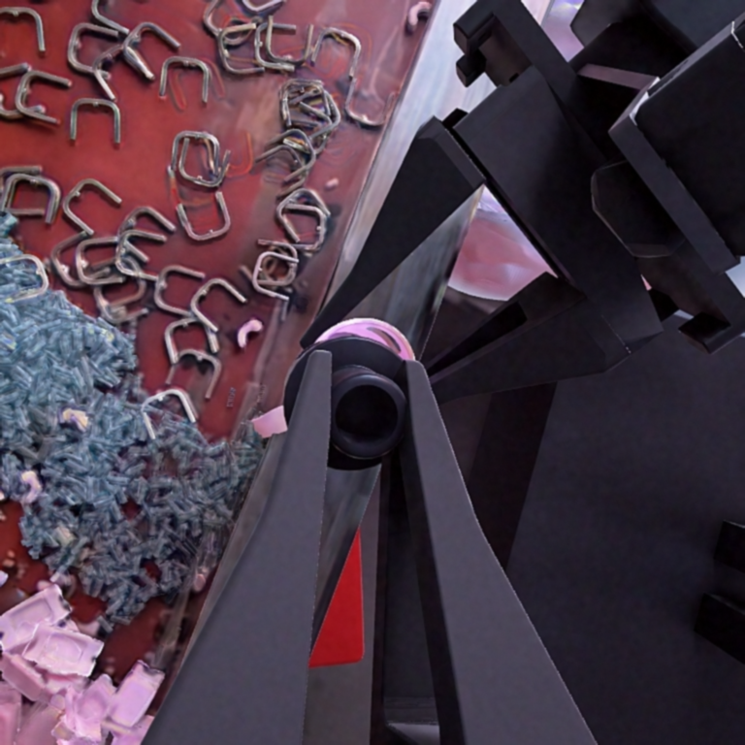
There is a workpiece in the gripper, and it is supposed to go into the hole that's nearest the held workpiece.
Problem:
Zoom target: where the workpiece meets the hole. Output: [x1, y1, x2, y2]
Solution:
[150, 260, 420, 530]
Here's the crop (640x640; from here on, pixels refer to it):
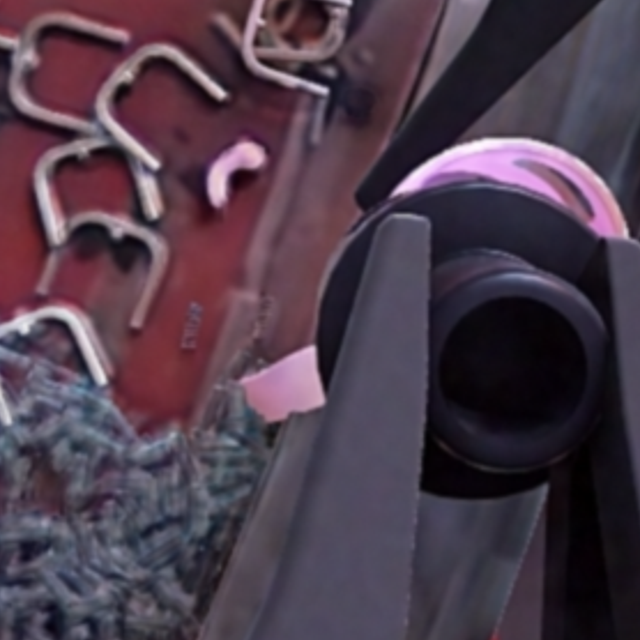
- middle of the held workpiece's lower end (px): [446, 314]
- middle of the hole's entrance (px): [506, 267]
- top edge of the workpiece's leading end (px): [446, 184]
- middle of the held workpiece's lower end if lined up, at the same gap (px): [529, 271]
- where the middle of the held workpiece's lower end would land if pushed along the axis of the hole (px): [432, 305]
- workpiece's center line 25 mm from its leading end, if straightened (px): [472, 330]

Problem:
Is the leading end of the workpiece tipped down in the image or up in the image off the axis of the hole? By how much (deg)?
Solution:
1 degree up

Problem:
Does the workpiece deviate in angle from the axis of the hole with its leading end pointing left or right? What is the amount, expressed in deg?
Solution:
0 degrees

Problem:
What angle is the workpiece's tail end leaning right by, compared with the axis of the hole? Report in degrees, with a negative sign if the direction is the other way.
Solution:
0

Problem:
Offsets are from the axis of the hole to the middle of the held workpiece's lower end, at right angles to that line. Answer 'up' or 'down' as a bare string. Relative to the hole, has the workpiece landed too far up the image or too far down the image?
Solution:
down

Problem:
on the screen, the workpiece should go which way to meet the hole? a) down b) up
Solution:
b

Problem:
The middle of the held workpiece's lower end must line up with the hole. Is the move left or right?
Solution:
right
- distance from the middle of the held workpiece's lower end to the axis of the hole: 10 mm
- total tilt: 1 degree
